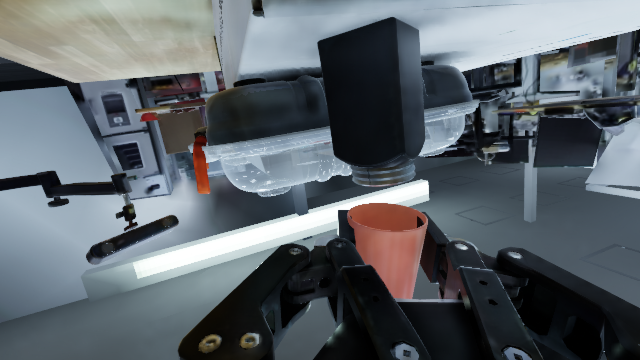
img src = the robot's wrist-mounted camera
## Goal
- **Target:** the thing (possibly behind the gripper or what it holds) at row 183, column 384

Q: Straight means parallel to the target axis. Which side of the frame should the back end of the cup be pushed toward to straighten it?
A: Right

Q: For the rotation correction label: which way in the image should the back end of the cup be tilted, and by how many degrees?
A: Right, 8.0°
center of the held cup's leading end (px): [386, 214]
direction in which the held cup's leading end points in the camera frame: [0.00, -0.97, -0.23]
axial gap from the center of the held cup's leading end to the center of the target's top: 16.9 mm
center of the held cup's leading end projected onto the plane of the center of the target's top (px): [383, 182]
